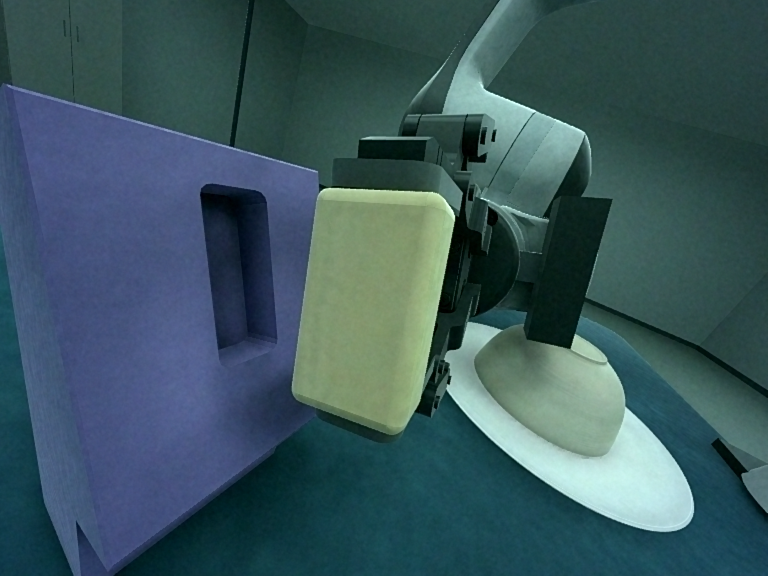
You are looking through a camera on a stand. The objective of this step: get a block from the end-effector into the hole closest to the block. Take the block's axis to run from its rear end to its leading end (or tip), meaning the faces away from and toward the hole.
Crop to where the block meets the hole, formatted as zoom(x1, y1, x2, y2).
zoom(120, 40, 510, 430)
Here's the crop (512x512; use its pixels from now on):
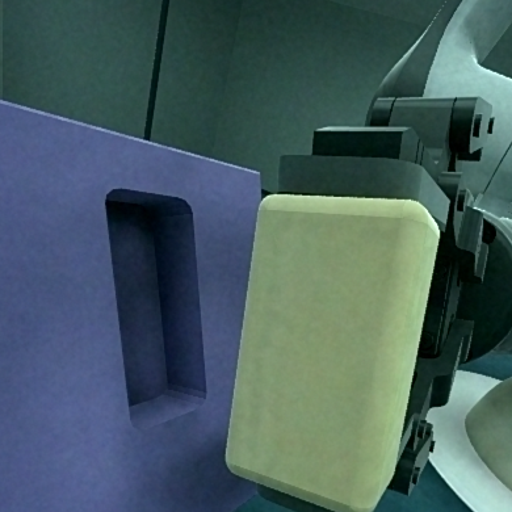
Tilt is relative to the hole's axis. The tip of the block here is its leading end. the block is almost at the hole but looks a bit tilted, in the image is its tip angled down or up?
its tip is angled up.
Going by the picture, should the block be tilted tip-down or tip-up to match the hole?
tip-down
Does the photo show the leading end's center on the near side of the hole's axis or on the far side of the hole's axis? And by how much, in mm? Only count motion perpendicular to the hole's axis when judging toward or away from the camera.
1 mm to the far side
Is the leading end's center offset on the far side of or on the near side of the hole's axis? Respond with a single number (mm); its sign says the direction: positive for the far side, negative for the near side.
1
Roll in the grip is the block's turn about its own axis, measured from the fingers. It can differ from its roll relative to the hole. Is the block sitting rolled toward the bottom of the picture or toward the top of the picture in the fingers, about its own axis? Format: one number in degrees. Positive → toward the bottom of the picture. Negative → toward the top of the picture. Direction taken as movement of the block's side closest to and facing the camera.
-6
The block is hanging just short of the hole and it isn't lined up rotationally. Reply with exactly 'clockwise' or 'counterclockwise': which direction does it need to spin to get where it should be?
counterclockwise
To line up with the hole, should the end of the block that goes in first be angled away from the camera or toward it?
away
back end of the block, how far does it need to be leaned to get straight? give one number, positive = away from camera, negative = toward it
-10°
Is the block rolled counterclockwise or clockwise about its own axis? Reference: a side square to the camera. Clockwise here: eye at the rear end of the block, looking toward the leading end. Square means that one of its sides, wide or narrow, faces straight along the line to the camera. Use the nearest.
Counterclockwise
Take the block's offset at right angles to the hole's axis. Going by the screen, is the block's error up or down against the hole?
The error is down on the screen.
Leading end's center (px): (263, 334)
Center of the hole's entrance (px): (163, 311)
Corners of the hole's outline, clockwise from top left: (102, 185), (191, 199), (207, 404), (131, 434)
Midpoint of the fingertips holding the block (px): (330, 345)
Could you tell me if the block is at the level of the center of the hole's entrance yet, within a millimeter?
No
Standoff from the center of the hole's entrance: 27 mm
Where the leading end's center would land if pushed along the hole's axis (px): (164, 322)
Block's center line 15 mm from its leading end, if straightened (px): (340, 343)
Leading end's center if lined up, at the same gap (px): (262, 320)
